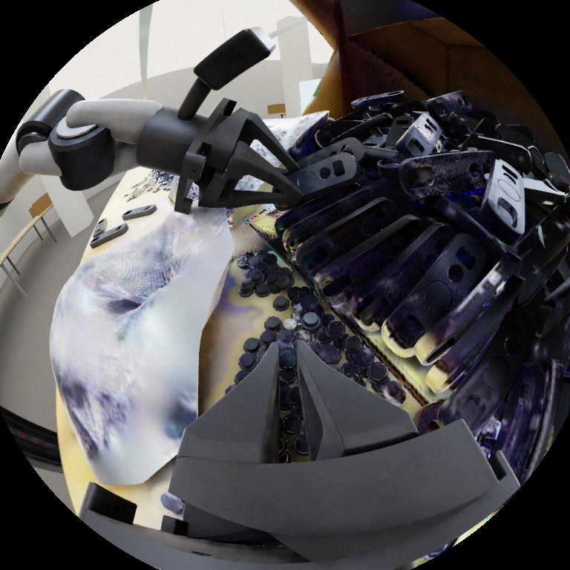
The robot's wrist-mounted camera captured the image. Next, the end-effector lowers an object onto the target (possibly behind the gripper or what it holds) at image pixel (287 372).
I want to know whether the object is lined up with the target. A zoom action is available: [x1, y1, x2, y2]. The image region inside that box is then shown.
[230, 320, 330, 420]
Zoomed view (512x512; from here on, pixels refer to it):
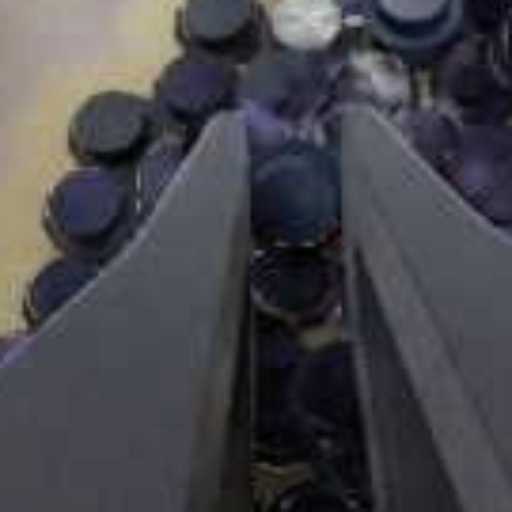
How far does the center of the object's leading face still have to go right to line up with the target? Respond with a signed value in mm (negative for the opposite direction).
-2.1
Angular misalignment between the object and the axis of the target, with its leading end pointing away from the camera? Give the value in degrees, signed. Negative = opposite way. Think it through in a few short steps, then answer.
Leading end at (293, 195)
10 mm back along its center line: (298, 216)
If it were straight, that would be at (286, 157)
The difference has a component of 51.9 px towards the camera
At about 8.67 px/mm, that's 51.9 / 8.67 = 6.0 mm
Its top leans asin(6.0 / 10) = 37° that way, so its leading end points away from the camera
So: 37
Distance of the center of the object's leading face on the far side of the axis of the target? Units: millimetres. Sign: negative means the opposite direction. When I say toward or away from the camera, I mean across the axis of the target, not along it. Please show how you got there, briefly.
Leading end at (293, 195), target at (290, 270)
Gap along the axis ≈ 6.5 mm
Pushed straight on, it lands at (298, 217)
Its miss has a component of 51.1 px away from the camera
Scale that way ≈ 7.88 px/mm
Offset = 51.1 / 7.88 = 6.5 mm
So: 6.5
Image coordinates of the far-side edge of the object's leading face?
(281, 139)
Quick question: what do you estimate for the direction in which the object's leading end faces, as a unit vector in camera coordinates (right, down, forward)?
[-0.03, 0.12, 0.99]
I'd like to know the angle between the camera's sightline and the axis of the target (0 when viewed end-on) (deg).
20°
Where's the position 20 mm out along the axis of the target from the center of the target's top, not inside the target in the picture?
(275, 204)
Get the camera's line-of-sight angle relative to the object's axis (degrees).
13°
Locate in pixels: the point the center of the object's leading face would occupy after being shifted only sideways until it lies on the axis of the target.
(286, 251)
